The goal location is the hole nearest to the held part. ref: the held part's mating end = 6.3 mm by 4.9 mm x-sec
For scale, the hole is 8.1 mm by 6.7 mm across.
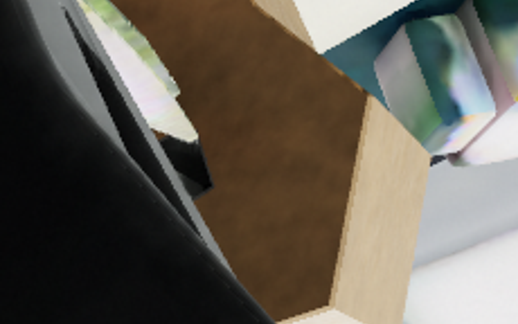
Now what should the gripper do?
Tilt the held part's tail end 8.6 deg left and 7.1 deg up in the image, pivoting on its leading end. Roll it 2.7 deg clockwise, as seen from its tail end. Shift the held part 4 mm left and 4 mm down in the image. Then guide it straight in.
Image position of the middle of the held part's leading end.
(183, 114)
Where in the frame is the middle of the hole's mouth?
(178, 169)
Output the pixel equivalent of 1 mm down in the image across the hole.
8.2
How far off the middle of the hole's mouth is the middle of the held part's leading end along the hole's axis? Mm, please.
9 mm
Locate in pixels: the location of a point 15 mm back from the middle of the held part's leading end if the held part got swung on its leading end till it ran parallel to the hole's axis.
(134, 80)
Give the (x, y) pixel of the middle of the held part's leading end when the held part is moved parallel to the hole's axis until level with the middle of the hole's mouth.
(209, 132)
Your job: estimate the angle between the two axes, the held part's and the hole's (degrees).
11.2
